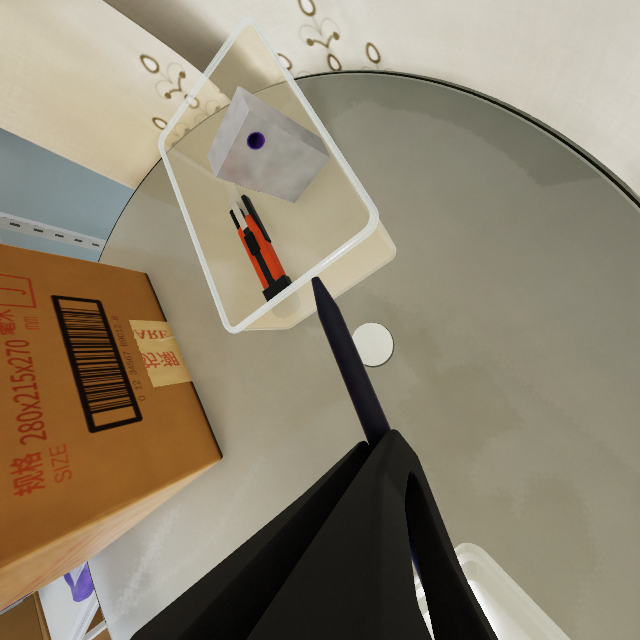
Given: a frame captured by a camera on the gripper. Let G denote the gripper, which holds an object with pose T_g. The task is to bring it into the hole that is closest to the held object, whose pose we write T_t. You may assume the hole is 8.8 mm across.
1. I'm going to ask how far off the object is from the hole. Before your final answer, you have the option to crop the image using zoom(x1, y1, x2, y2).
zoom(140, 100, 410, 370)
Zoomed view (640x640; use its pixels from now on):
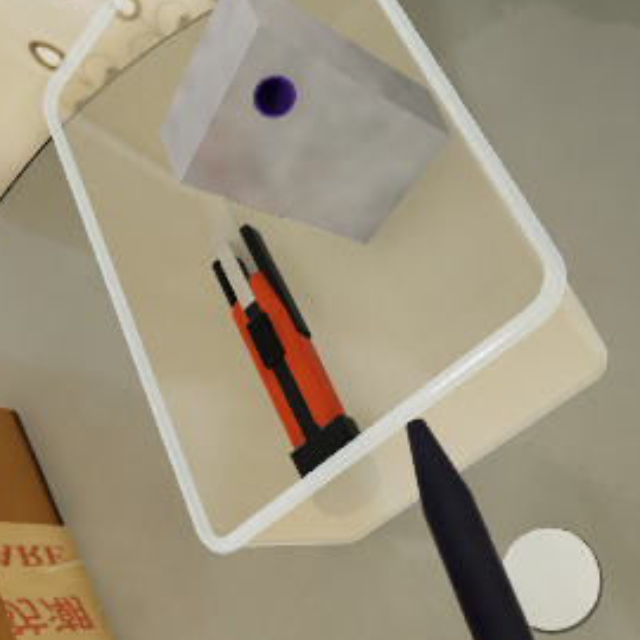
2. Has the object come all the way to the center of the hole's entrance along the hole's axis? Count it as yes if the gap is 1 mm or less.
no
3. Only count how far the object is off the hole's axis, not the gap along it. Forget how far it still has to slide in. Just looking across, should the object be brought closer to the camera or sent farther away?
farther away
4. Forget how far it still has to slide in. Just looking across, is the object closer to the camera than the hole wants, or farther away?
closer
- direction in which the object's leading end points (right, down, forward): [-0.35, -0.88, 0.34]
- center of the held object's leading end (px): (413, 419)
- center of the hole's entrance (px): (274, 97)
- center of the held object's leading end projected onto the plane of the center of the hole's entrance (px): (271, 88)
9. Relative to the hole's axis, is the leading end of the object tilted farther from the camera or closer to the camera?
farther
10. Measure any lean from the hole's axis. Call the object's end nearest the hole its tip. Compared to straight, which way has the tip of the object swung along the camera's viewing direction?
Away from the camera
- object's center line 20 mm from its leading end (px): (450, 509)
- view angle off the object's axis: 62°
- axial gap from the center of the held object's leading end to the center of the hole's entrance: 90.3 mm
